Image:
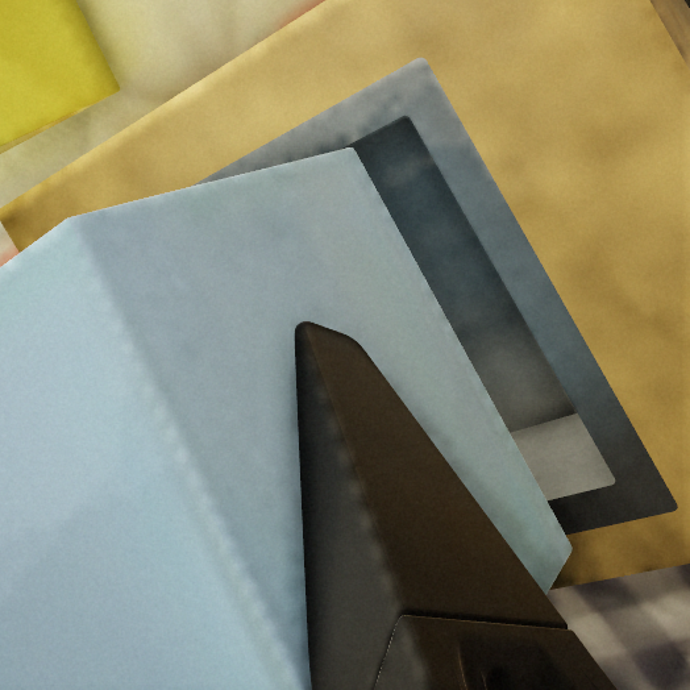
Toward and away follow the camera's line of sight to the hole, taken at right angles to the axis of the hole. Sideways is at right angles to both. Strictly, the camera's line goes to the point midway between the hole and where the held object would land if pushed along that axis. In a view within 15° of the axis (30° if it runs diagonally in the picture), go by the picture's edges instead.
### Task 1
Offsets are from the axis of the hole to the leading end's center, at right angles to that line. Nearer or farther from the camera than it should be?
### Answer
farther
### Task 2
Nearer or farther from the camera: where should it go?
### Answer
nearer
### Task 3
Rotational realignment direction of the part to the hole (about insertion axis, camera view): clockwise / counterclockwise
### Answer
clockwise
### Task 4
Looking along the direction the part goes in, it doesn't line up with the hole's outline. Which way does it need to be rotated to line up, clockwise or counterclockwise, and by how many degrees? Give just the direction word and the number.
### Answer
clockwise 4.9
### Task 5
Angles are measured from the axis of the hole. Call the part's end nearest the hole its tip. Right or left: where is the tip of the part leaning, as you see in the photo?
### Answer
right
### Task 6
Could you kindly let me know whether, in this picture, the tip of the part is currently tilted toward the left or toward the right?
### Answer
The tip is tilted toward the right.
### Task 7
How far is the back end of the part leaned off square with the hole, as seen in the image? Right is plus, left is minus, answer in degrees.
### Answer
-12.4°
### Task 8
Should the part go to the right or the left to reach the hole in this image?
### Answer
The right
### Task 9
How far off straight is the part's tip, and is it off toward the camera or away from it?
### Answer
4.8°, away from the camera
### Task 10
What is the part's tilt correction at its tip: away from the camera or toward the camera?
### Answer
The tip needs 4.8° toward the camera.
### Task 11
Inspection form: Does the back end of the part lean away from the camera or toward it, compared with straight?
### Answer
The back end leans 4.8° toward the camera.
